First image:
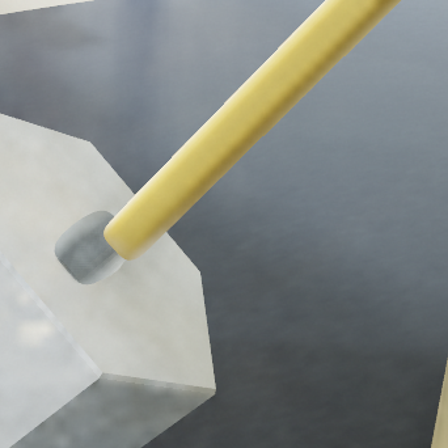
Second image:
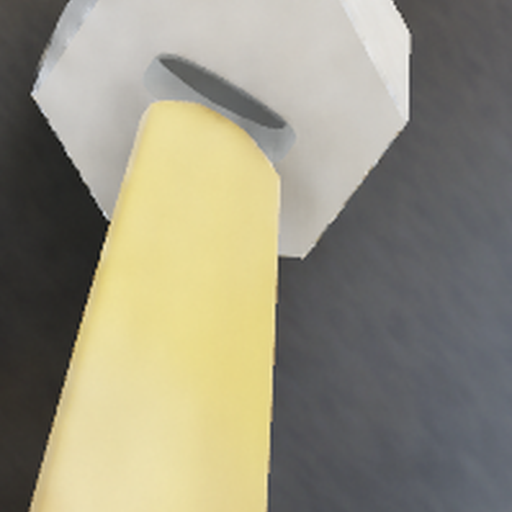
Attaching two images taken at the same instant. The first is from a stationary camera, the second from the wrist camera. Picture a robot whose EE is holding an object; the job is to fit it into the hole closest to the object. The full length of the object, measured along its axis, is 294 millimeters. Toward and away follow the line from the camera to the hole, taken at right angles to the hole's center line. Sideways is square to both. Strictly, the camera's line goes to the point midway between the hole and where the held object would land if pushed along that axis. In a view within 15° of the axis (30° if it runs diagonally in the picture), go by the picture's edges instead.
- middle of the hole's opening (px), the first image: (95, 246)
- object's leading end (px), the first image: (128, 236)
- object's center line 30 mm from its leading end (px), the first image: (297, 78)
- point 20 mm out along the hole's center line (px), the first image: (208, 151)
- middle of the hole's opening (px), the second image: (219, 109)
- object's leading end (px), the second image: (213, 134)
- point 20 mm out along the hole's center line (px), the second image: (205, 177)
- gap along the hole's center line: 4.2 mm
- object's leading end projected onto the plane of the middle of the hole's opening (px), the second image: (215, 121)
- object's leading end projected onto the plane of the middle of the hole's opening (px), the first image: (105, 255)
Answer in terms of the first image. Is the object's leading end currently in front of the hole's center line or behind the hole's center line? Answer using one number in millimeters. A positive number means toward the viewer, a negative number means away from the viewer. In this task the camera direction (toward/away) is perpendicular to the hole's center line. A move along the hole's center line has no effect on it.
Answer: -0.6
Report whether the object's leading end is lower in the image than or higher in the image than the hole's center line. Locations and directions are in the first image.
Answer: lower
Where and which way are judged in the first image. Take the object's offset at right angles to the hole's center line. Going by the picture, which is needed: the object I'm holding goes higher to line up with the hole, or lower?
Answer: higher
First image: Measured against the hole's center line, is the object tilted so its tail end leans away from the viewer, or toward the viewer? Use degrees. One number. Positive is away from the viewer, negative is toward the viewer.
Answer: -1.5
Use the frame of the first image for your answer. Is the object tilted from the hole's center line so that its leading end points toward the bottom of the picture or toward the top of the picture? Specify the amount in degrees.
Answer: down, 3.0 degrees
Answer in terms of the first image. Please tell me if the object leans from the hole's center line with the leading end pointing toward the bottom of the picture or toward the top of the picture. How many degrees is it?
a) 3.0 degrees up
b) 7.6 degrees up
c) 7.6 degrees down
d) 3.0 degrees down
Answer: d
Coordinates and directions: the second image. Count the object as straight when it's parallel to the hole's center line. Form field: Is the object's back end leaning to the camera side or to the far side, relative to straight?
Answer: The back end leans 3.3° to the camera side.
